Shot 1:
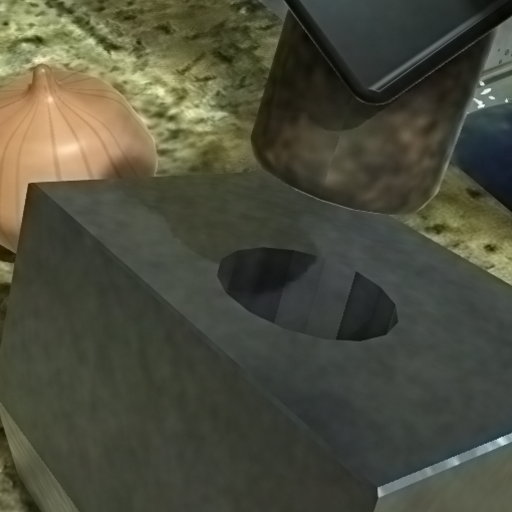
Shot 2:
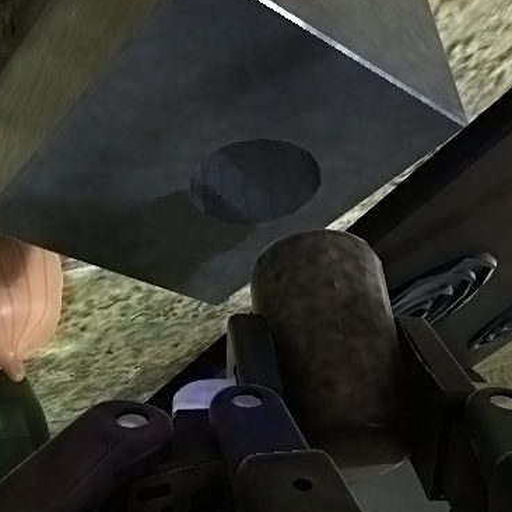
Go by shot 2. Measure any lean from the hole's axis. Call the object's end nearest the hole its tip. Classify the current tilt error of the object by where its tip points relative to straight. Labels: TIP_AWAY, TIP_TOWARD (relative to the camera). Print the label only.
TIP_AWAY
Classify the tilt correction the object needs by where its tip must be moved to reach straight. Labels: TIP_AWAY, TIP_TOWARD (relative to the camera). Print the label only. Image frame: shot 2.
TIP_TOWARD
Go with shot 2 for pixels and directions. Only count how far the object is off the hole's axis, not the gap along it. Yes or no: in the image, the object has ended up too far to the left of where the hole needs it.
No
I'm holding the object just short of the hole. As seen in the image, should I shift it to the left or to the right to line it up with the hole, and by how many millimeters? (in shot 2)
To the left, 10.9 mm
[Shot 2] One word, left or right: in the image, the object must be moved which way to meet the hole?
left
